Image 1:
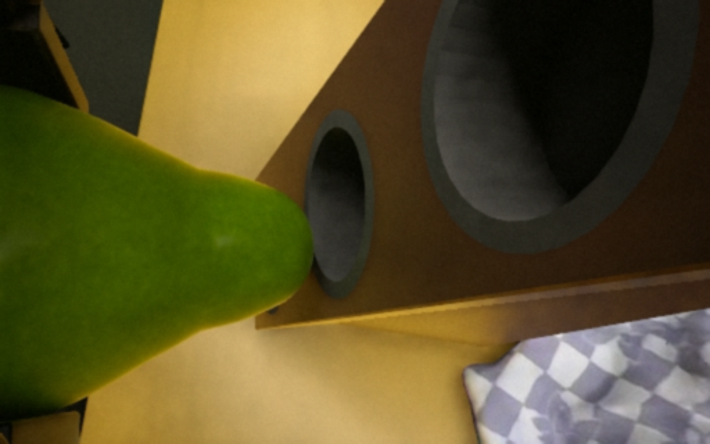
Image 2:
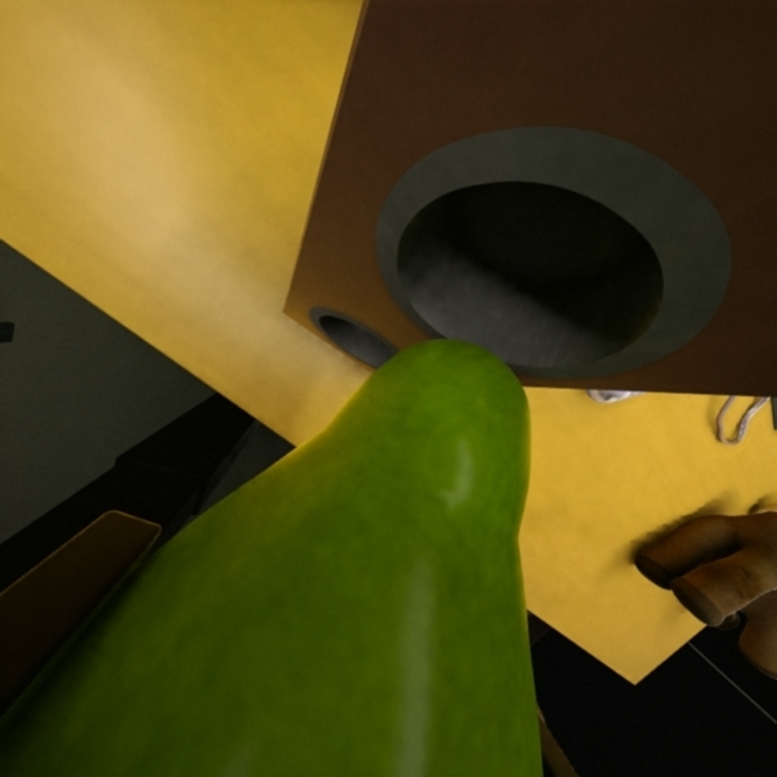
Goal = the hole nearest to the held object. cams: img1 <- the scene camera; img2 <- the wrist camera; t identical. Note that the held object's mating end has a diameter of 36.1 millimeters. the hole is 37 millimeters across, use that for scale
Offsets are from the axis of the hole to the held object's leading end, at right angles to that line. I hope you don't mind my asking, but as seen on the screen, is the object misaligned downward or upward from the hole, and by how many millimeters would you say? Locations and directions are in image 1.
Downward, 10.2 mm

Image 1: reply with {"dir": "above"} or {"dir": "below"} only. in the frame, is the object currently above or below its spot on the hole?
{"dir": "below"}

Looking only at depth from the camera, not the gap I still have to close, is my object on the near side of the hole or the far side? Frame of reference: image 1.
It's on the far side.

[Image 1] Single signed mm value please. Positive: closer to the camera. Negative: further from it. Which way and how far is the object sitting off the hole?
-8.6

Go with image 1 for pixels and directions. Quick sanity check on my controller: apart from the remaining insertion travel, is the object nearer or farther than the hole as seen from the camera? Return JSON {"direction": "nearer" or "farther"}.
{"direction": "farther"}
